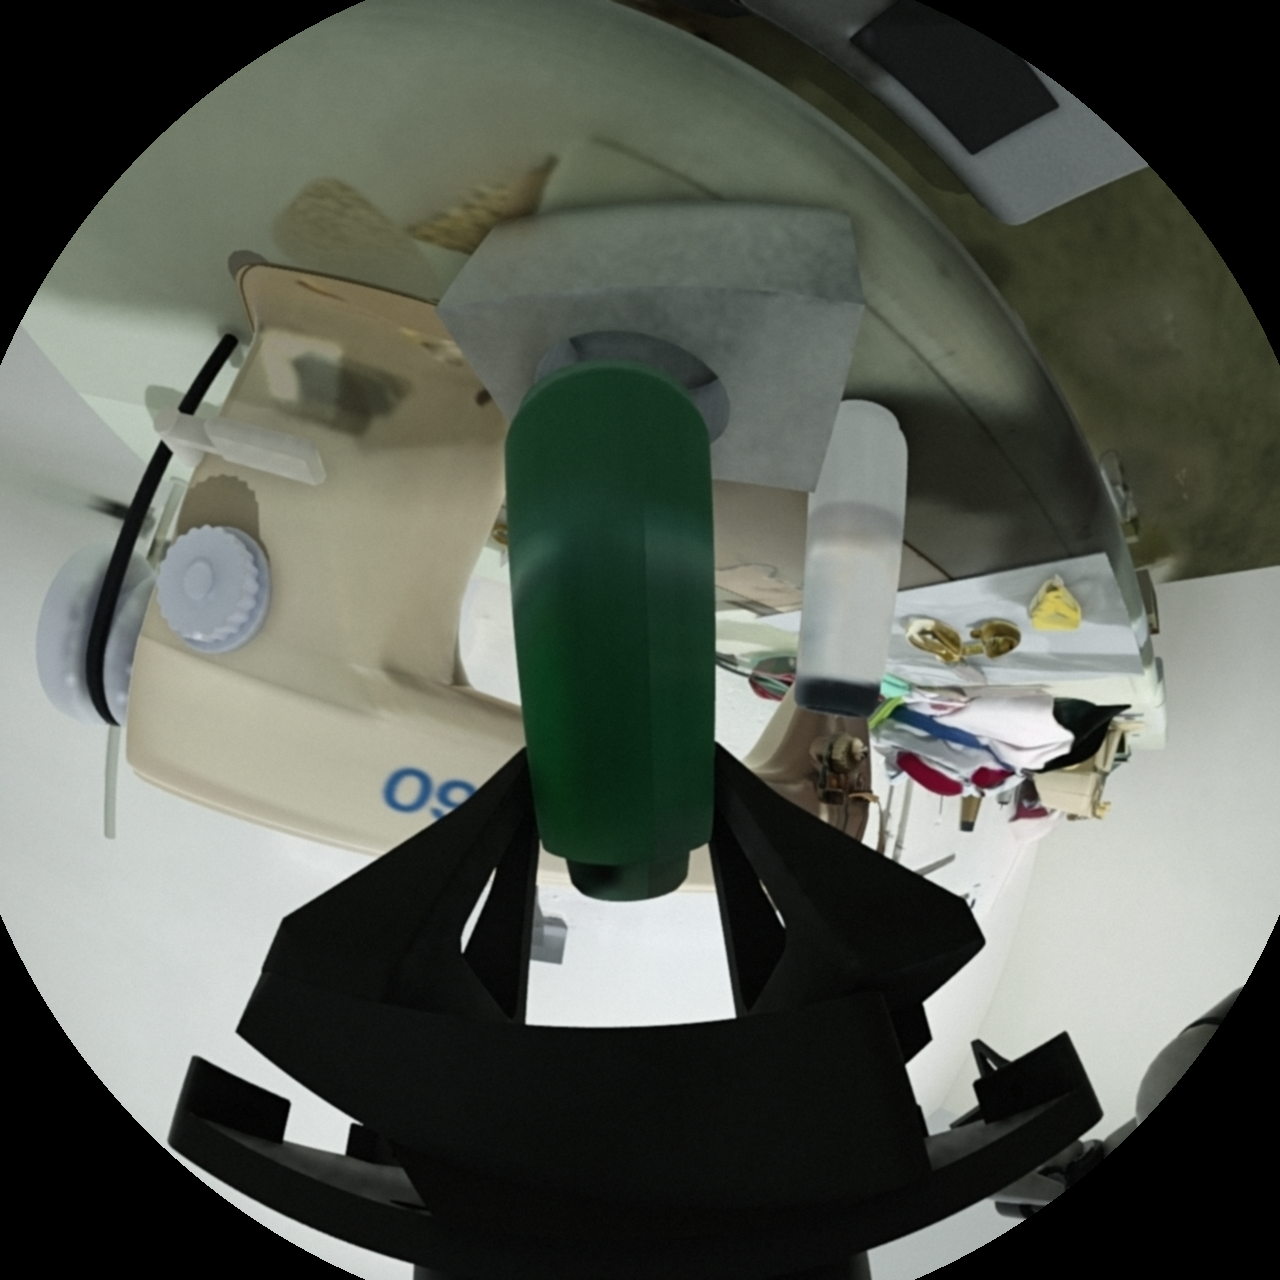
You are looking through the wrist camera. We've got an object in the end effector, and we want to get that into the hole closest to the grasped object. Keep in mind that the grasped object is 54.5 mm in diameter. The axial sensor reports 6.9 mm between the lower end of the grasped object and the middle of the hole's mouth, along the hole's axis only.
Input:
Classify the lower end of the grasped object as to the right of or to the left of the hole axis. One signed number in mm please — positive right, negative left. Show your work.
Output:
Leading end at (606, 418), hole at (630, 402)
Gap along the axis ≈ 6.9 mm
Pushed straight in, it lands at (611, 400)
Its miss has a component of 18.6 px left
Scale that way ≈ 3.52 px/mm
Offset = 18.6 / 3.52 = 5.3 mm
So: -5.3

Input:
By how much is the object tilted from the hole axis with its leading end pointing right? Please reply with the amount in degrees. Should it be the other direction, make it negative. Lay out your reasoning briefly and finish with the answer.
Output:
Leading end at (606, 418)
50 mm back along its center line: (612, 588)
If it were straight, that would be at (559, 584)
The difference has a component of 52.4 px right
At about 4.16 px/mm, that's 52.4 / 4.16 = 12.6 mm
Its rear end leans asin(12.6 / 50) = 15° that way, so its leading end points left
So: -15

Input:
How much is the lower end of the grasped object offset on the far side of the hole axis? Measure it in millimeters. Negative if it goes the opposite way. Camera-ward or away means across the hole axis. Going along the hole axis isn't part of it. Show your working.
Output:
Leading end at (606, 418), hole at (630, 402)
Gap along the axis ≈ 6.9 mm
Pushed straight in, it lands at (611, 400)
Its miss has a component of 2.5 px to the far side
Scale that way ≈ 2.1 px/mm
Offset = 2.5 / 2.1 = 1.2 mm
So: 1.2

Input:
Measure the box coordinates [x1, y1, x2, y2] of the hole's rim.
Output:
[534, 330, 730, 457]

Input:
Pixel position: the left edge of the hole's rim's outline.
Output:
(534, 379)

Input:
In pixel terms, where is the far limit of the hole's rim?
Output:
(614, 451)

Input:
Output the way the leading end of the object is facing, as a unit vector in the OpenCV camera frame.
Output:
[-0.06, -0.98, 0.18]

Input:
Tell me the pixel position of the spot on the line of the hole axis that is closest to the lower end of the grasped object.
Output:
(625, 420)
